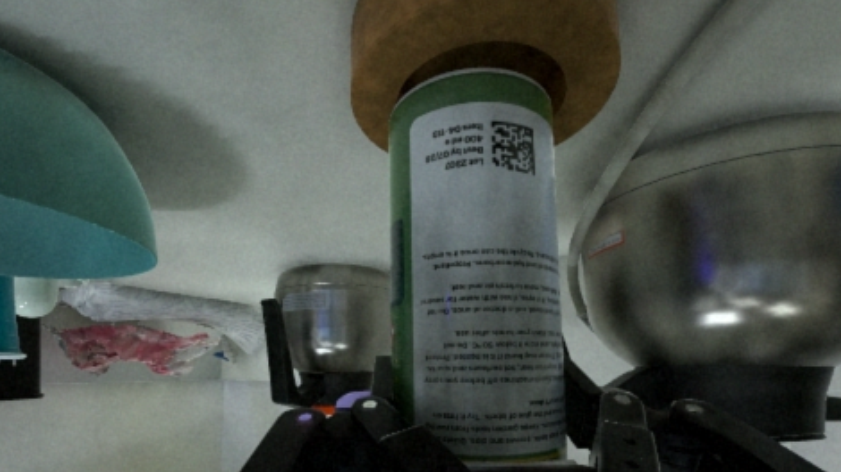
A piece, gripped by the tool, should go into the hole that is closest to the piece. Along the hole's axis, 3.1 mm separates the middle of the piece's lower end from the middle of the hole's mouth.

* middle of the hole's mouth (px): x=478, y=108
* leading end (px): x=467, y=122
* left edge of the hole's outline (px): x=397, y=118
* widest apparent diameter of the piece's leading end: 162 px
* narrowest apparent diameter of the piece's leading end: 95 px
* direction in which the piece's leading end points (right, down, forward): [-0.01, -1.00, 0.08]
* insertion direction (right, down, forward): [-0.01, -1.00, 0.09]
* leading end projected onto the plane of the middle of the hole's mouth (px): x=467, y=114
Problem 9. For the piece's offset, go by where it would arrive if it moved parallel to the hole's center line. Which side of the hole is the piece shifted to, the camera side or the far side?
The far side, 3 mm.
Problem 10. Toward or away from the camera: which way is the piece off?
Away from the camera
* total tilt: 1.2 degrees
